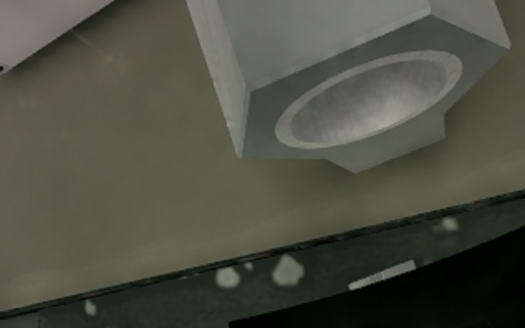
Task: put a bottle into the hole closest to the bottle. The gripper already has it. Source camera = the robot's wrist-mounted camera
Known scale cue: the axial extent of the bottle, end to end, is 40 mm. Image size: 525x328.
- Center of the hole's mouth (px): (369, 106)
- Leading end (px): (380, 272)
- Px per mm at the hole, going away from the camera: 2.5
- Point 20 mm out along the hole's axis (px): (415, 236)
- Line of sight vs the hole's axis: 70°
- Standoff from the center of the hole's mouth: 23 mm
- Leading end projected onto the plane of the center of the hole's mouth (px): (337, 148)
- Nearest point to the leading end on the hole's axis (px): (422, 255)

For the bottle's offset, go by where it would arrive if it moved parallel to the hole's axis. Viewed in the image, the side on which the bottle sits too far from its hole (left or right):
Left

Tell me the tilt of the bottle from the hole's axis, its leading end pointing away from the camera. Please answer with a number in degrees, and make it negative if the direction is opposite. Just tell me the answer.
0

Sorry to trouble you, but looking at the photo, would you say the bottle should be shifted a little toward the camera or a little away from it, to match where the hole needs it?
toward

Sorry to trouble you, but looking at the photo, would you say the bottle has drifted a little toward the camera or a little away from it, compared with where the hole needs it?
away
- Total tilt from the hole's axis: 2°
